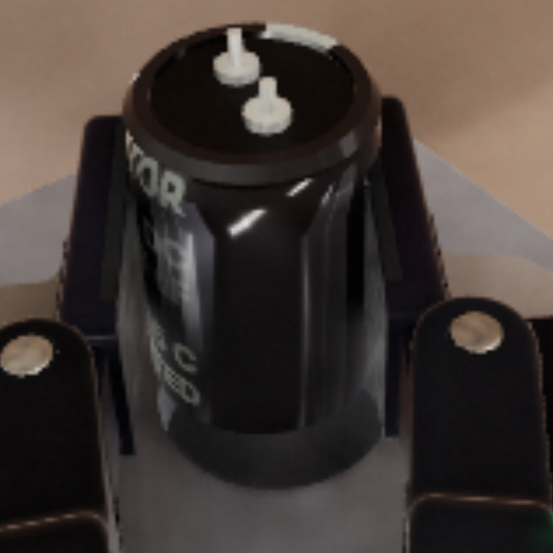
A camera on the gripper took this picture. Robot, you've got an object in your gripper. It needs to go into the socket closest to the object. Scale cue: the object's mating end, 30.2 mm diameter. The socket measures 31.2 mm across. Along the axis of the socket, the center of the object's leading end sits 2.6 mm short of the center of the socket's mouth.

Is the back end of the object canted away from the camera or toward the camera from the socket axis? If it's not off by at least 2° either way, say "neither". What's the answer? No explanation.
neither
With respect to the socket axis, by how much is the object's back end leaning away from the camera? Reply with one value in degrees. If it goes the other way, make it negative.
-1
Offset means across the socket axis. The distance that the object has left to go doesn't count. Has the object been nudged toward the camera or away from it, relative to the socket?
Away from it
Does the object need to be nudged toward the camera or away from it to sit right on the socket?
Toward it
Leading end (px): (263, 348)
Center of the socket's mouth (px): (275, 391)
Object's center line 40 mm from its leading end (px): (253, 116)
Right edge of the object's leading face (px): (374, 344)
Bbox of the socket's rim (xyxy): [158, 307, 391, 489]
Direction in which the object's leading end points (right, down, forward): [0.02, 0.82, 0.58]
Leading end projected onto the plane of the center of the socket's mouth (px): (264, 361)
